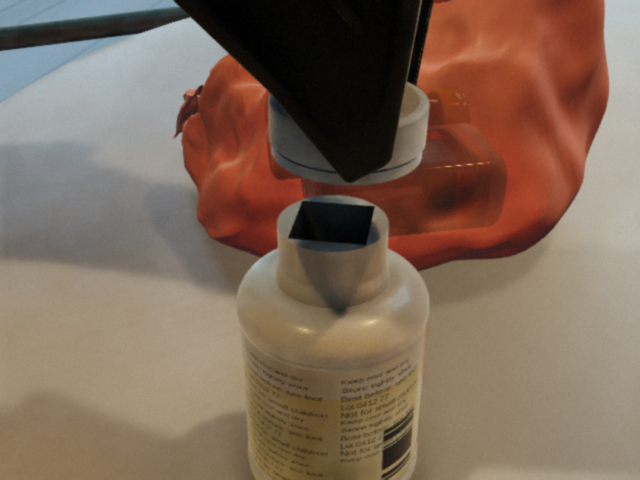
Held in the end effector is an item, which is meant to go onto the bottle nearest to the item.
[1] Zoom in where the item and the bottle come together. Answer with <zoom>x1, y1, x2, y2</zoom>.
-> <zoom>210, 90, 460, 340</zoom>
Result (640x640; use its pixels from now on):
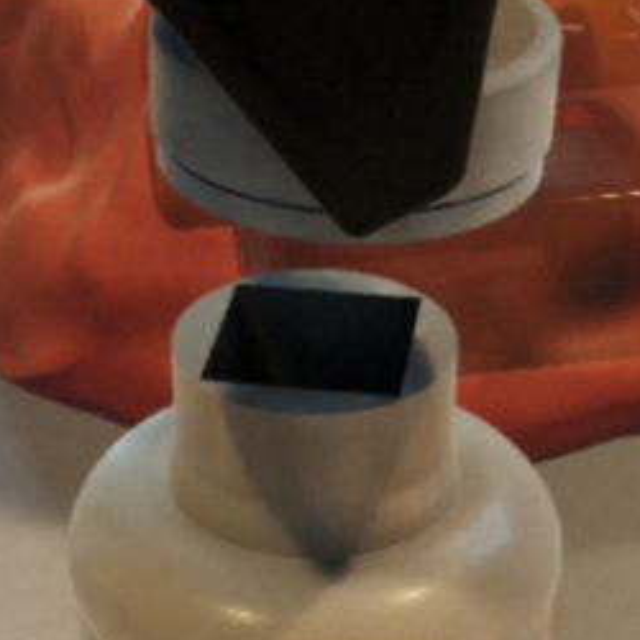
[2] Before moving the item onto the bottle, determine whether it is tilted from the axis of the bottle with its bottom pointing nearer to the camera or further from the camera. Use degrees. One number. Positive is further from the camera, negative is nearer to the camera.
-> 0
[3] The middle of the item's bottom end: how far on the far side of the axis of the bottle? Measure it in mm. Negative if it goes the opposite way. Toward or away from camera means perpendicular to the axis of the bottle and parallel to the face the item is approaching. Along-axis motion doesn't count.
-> -5.1
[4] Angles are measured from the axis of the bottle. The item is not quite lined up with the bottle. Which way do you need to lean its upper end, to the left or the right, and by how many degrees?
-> To the left, 2°
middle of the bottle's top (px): (314, 337)
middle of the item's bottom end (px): (349, 154)
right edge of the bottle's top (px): (459, 338)
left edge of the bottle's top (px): (169, 336)
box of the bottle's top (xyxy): [171, 269, 456, 414]
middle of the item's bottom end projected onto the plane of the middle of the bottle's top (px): (347, 362)
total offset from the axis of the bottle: 6.2 mm
